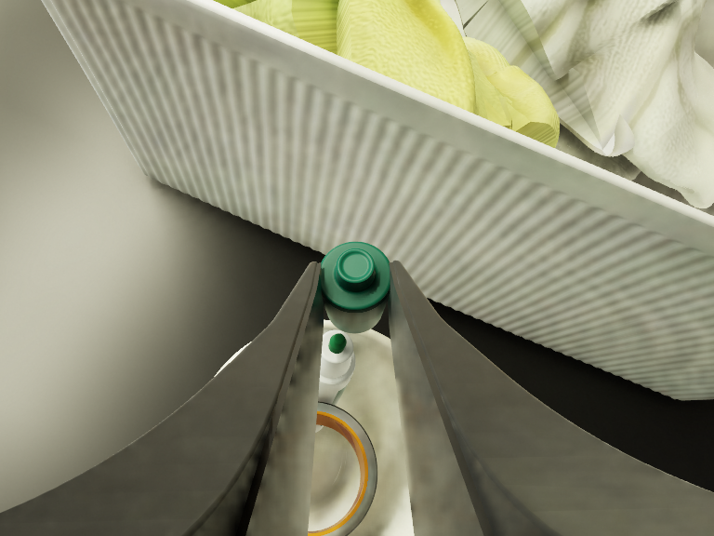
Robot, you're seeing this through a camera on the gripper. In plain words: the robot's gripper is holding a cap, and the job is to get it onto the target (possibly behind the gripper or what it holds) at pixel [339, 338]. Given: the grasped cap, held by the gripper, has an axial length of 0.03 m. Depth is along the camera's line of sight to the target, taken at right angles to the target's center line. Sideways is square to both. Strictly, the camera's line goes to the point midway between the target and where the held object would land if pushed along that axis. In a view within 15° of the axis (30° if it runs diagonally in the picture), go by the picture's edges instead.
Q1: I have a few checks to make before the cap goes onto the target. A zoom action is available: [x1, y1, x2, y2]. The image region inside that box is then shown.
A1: [300, 260, 400, 360]
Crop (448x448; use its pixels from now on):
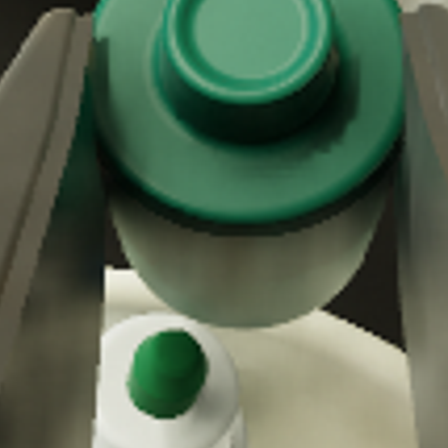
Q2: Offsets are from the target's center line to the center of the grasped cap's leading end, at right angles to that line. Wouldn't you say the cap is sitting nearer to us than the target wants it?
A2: No
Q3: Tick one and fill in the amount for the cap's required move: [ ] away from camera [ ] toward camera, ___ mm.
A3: Toward camera, 9 mm
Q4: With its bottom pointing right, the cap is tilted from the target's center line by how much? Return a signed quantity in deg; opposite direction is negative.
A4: +11
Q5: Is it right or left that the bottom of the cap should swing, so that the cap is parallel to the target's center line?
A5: left
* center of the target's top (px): (176, 353)
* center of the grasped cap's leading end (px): (245, 209)
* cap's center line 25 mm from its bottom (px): (242, 53)
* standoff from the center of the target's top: 7 mm
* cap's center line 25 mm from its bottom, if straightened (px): (322, 81)
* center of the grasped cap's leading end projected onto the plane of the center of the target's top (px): (227, 239)
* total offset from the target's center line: 9 mm
